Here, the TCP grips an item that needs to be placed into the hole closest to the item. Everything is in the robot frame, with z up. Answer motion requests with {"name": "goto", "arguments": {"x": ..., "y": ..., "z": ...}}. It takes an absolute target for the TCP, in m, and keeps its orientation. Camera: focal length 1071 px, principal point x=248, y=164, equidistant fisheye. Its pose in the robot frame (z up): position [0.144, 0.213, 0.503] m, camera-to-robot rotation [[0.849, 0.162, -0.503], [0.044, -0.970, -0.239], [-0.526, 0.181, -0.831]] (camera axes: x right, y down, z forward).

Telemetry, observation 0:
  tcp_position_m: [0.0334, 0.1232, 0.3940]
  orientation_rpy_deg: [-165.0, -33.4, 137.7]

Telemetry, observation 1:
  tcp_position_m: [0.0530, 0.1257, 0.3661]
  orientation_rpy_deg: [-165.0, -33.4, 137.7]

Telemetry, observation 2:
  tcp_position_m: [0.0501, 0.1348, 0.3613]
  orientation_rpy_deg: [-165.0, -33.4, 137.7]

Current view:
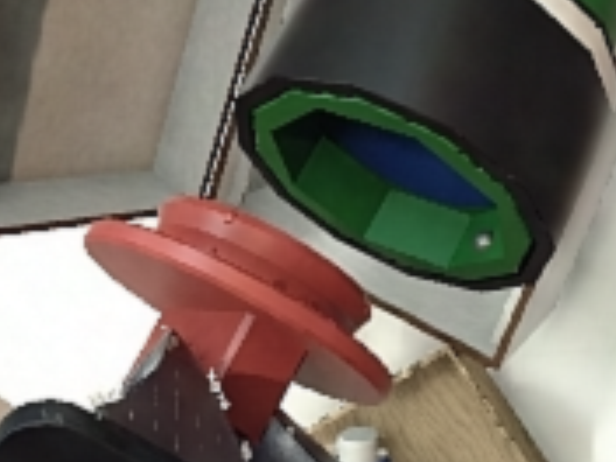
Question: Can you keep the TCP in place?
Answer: {"name": "goto", "arguments": {"x": 0.0501, "y": 0.1348, "z": 0.3613}}
